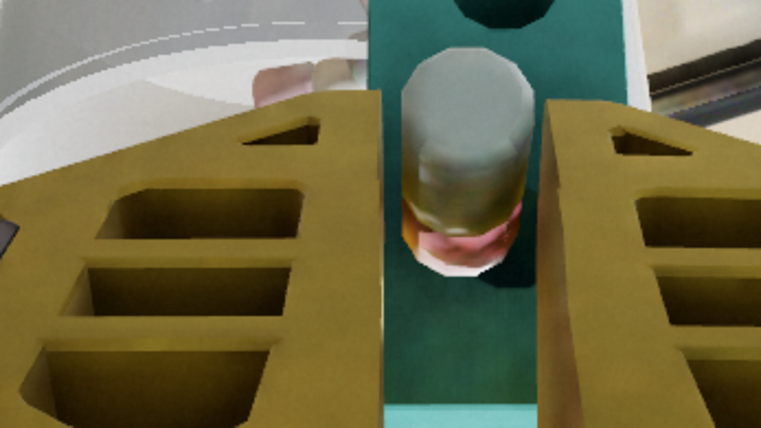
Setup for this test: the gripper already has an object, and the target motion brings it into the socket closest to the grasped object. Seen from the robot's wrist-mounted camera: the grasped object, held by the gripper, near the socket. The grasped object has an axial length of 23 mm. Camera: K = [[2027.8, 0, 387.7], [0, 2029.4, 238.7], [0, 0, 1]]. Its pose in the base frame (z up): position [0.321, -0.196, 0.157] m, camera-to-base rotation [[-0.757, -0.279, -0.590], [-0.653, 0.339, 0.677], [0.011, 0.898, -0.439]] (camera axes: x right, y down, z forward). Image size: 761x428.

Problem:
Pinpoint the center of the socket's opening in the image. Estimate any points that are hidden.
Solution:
(510, 236)

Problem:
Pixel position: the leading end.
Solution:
(459, 226)

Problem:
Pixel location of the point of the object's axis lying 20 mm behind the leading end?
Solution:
(467, 117)

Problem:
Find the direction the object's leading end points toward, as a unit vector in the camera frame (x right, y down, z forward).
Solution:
[0.01, 0.33, 0.94]

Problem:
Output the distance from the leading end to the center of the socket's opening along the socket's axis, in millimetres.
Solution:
10.1 mm

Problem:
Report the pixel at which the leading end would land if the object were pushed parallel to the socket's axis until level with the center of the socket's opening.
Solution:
(456, 285)

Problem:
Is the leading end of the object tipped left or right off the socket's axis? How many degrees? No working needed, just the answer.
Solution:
Left, 0.5 deg

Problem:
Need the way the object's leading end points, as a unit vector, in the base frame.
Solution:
[-0.66, 0.74, -0.12]

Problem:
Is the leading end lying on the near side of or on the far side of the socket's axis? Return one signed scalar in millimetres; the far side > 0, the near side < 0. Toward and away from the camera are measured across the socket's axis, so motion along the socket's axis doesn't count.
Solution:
-4.5

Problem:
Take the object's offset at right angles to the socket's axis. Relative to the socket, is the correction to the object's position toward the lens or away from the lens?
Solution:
Away from the lens

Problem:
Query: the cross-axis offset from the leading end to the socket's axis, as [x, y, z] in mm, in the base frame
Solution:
[-3.2, -2.8, -4.1]

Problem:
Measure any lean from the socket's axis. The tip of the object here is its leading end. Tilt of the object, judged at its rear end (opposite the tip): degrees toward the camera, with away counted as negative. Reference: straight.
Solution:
6.6°

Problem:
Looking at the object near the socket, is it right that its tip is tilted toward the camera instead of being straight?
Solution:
No
